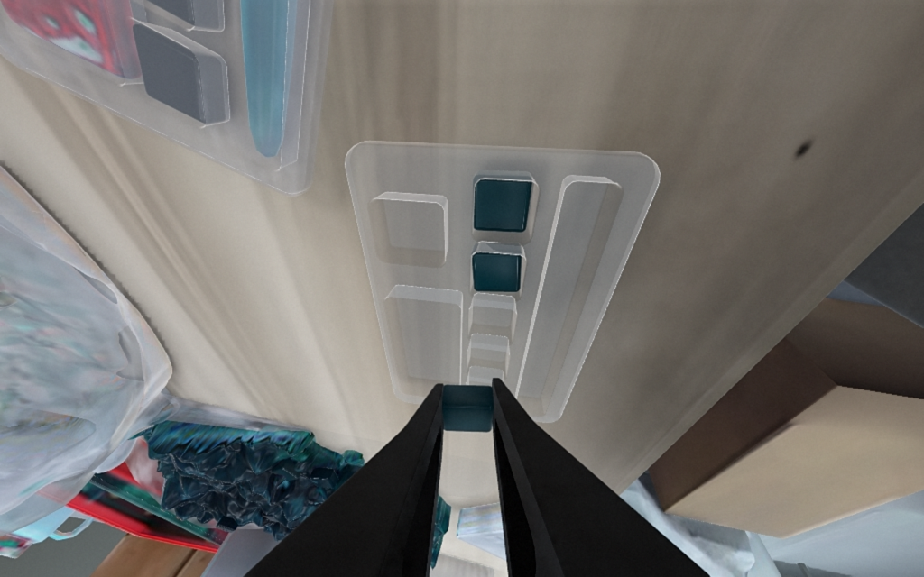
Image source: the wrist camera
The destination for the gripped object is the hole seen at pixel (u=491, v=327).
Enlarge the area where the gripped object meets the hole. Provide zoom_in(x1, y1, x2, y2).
zoom_in(390, 280, 590, 480)
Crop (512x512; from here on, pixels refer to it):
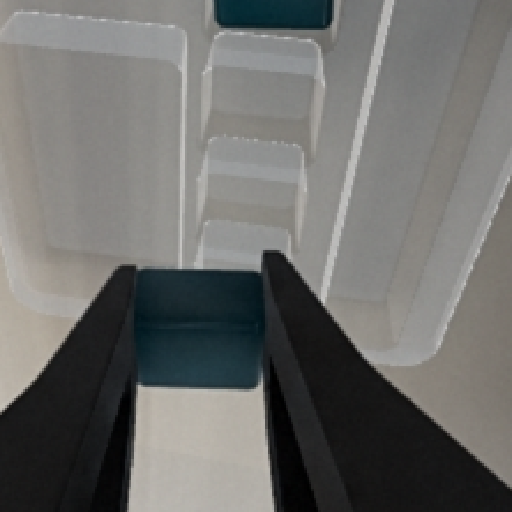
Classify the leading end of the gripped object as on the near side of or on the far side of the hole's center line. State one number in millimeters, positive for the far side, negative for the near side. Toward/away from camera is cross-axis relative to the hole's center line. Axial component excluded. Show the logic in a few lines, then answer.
Leading end at (198, 300), hole at (259, 120)
Gap along the axis ≈ 30.2 mm
Pushed straight in, it lands at (218, 161)
Its miss has a component of 46.3 px to the far side
Scale that way ≈ 3.76 px/mm
Offset = 46.3 / 3.76 = 12.3 mm
=> 12.3
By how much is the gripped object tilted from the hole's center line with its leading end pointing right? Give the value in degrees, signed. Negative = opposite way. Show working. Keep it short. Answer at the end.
Leading end at (198, 300)
10 mm back along its center line: (197, 361)
If it were straight, that would be at (190, 360)
The difference has a component of 7.6 px right
At about 6.68 px/mm, that's 7.6 / 6.68 = 1.1 mm
Its tail end leans asin(1.1 / 10) = 6° that way, so its leading end points left
=> -6
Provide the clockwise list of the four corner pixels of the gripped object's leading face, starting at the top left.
(133, 261), (265, 264), (257, 335), (139, 331)
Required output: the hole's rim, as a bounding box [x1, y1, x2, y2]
[197, 64, 329, 170]
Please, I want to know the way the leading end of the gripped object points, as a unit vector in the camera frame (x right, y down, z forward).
[0.03, -0.60, 0.80]
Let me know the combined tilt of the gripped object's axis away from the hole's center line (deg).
7
